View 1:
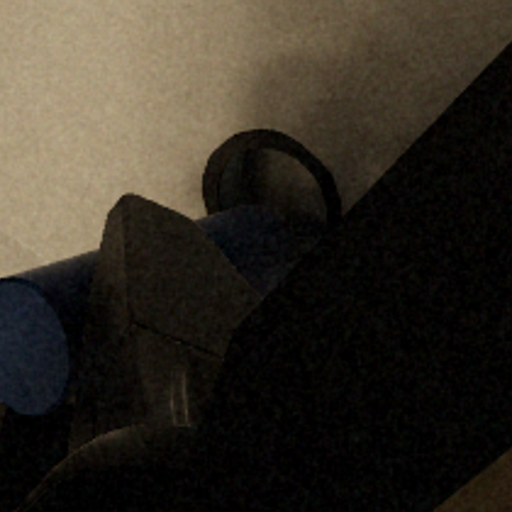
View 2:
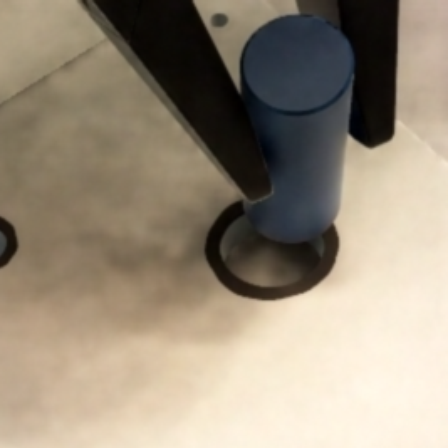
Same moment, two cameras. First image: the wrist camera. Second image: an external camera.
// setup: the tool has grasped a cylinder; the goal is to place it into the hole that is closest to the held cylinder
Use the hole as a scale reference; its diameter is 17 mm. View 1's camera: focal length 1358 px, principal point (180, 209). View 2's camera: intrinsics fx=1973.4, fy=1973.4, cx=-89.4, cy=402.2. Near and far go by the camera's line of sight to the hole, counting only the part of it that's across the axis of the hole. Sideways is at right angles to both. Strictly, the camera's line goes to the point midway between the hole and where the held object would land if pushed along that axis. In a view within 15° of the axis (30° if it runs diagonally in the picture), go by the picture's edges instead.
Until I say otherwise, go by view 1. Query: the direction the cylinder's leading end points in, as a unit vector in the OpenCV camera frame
[0.59, -0.17, 0.79]
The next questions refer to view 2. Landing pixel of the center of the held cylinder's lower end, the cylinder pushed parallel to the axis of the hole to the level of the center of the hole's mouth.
(292, 215)
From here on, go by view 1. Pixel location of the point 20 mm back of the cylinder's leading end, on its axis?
(172, 291)
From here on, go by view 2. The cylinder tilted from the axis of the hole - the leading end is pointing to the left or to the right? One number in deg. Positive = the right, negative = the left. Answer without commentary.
-1.0
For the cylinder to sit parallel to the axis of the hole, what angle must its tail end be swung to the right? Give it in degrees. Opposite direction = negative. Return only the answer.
-1.0
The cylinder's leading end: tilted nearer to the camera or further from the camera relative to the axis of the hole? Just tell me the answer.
Further
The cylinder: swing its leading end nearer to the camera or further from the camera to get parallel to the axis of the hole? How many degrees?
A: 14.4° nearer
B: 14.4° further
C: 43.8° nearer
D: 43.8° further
A
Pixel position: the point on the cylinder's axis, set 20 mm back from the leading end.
(293, 148)
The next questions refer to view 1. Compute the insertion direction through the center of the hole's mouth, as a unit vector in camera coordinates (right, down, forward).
[0.48, -0.40, 0.78]
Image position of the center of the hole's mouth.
(270, 204)
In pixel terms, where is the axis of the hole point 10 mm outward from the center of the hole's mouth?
(238, 233)
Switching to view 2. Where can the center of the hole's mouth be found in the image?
(271, 244)
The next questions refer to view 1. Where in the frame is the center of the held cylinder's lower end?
(256, 260)
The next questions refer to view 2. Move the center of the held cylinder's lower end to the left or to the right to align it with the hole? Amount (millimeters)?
3.4 mm left
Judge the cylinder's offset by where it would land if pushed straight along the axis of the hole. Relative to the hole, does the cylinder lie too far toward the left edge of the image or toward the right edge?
It lies too far toward the right edge.
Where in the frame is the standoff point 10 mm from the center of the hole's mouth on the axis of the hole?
(270, 208)
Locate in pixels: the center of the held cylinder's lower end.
(291, 199)
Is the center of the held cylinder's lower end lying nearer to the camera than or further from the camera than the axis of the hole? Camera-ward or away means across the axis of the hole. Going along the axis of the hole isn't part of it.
Further
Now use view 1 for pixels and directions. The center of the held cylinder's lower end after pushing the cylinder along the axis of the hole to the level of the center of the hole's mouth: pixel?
(270, 247)
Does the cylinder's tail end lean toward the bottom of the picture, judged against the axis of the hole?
No
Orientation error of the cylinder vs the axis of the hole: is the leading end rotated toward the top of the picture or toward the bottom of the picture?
Down
